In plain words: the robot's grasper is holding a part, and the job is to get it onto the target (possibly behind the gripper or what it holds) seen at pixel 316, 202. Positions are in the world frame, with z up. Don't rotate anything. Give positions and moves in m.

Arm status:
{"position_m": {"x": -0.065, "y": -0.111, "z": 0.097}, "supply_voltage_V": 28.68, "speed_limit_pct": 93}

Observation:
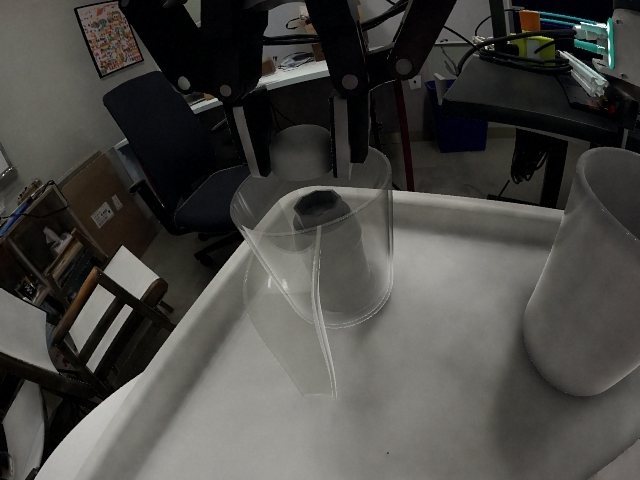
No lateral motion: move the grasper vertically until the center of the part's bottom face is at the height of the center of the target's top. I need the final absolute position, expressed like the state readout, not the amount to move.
{"x": -0.065, "y": -0.111, "z": 0.072}
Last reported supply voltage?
28.68 V
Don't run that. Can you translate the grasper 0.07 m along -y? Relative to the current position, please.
{"x": 0.000, "y": -0.070, "z": 0.000}
